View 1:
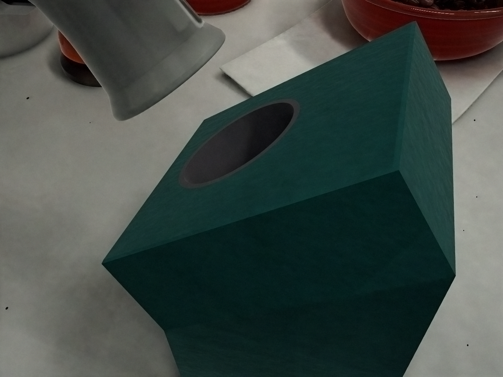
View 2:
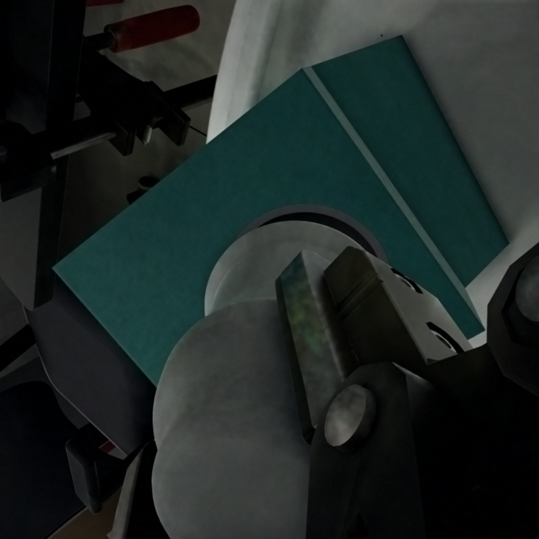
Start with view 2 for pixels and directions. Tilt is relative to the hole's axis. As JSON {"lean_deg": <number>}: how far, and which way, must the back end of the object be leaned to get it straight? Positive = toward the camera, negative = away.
{"lean_deg": -3}
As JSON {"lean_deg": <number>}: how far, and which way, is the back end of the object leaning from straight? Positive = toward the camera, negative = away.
{"lean_deg": 3}
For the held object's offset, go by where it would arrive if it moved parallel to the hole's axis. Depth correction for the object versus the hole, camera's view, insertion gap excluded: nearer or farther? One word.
farther
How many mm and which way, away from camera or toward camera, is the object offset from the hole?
6 mm toward the camera.
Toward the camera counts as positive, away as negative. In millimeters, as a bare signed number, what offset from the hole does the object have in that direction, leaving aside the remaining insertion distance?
6
